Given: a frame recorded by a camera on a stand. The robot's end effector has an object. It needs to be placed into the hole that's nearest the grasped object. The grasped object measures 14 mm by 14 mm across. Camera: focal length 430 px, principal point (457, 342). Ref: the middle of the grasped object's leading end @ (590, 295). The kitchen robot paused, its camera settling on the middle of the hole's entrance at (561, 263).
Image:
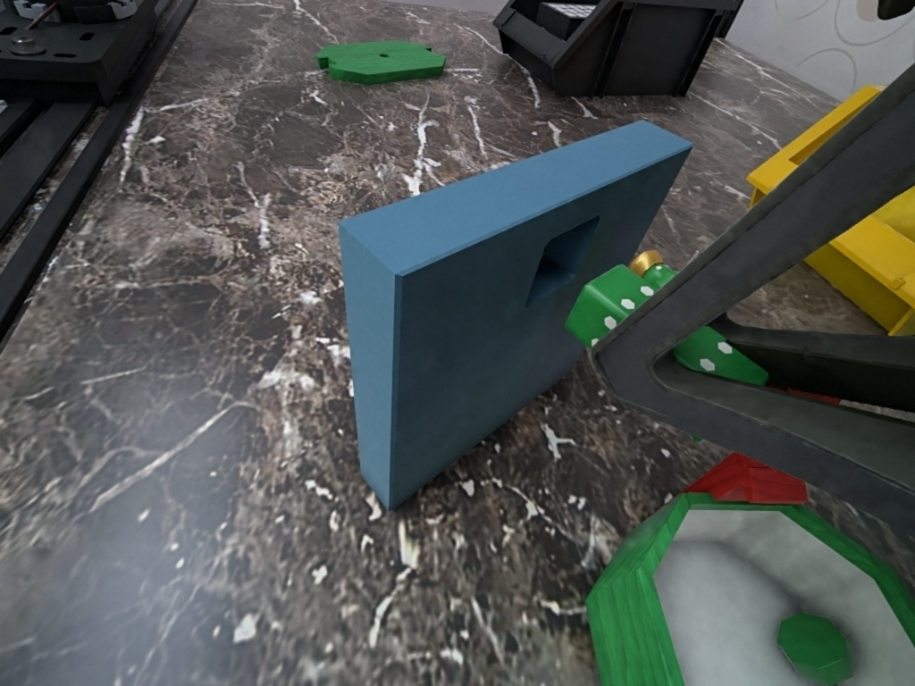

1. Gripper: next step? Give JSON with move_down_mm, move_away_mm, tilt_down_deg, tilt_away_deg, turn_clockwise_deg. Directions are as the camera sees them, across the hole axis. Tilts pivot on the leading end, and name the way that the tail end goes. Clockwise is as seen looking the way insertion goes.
{"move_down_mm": -1.9, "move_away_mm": -2.5, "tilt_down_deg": -2, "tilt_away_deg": 0, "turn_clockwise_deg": 1}

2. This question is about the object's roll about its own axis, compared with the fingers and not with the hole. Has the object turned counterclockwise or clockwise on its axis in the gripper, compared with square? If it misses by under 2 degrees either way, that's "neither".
neither

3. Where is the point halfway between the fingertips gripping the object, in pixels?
(635, 353)

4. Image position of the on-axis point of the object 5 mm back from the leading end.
(608, 308)

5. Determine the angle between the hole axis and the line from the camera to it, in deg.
68.7

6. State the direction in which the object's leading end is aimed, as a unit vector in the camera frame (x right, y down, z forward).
[-0.64, -0.65, 0.41]

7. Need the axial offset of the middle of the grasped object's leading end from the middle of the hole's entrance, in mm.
9

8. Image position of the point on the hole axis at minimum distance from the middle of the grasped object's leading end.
(593, 286)

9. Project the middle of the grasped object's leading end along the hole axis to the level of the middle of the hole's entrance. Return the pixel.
(559, 272)

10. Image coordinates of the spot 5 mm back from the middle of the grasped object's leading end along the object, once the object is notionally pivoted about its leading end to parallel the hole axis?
(608, 308)
